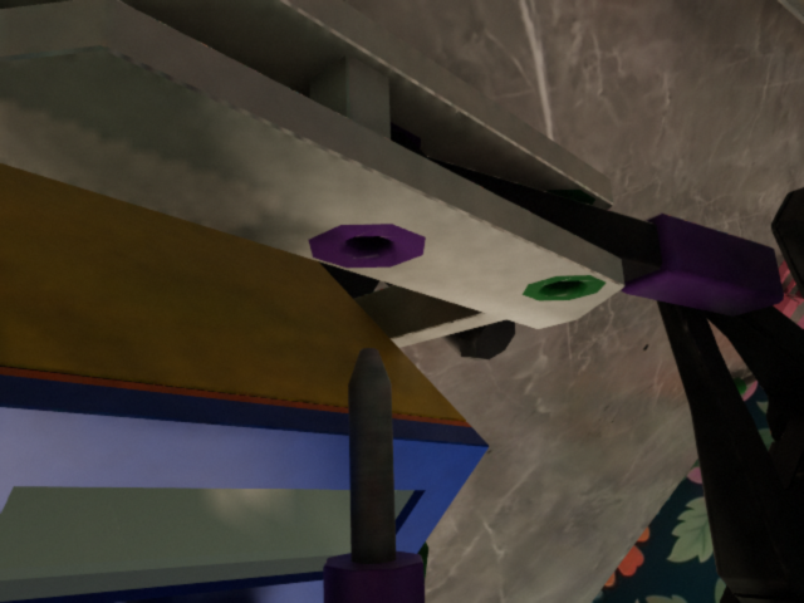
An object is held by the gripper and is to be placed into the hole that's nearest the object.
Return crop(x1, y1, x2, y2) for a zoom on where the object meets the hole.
crop(240, 160, 630, 550)
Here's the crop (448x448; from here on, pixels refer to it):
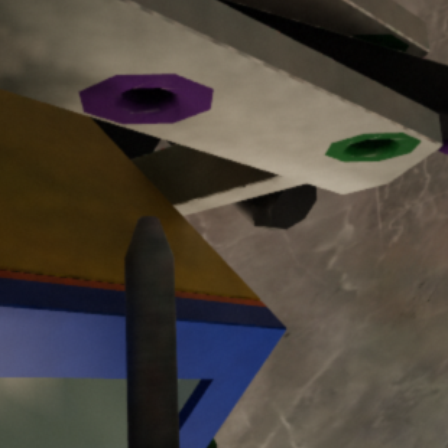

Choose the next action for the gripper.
Tilt the object's rear end 8° to the near side, pivoting on its leading end. Shift the object 2 mm to the far side. Then slide it straight in.

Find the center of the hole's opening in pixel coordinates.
(146, 100)

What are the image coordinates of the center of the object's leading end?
(148, 216)

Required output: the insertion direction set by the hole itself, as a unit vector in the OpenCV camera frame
[-0.03, -0.95, 0.30]

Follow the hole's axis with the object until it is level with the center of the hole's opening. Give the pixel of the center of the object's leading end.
(145, 95)

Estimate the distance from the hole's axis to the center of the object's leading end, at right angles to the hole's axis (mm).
2 mm
